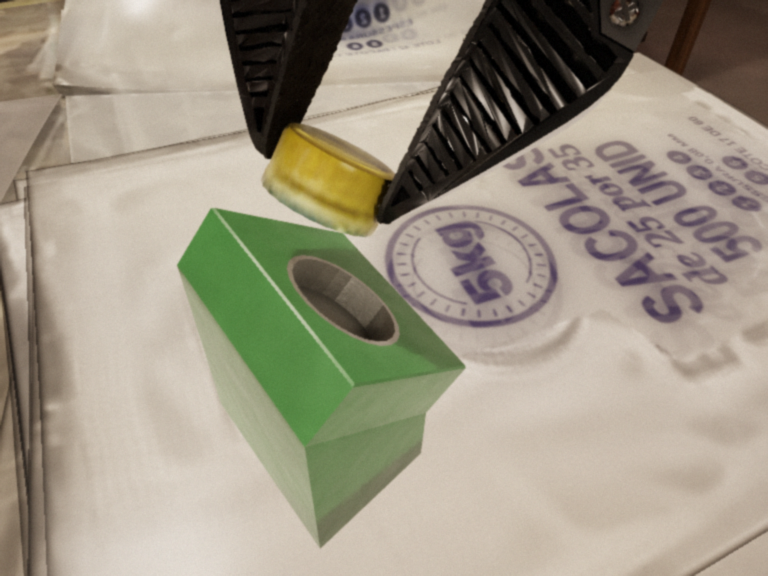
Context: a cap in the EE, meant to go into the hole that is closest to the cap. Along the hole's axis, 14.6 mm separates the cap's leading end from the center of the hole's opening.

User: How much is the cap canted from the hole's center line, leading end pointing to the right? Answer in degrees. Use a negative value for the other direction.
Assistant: 8
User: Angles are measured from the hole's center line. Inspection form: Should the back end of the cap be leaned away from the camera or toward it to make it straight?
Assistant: The back end should be leaned 2° toward the camera.
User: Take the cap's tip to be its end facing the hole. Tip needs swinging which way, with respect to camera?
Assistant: Away from the camera.
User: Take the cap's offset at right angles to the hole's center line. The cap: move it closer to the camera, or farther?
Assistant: Closer
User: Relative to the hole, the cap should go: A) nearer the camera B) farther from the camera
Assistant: A
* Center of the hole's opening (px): (345, 298)
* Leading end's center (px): (319, 205)
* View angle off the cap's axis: 75°
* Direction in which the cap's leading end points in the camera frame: [-0.45, 0.83, 0.33]
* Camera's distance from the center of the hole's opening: 13.8 cm
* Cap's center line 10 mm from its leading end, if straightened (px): (343, 169)
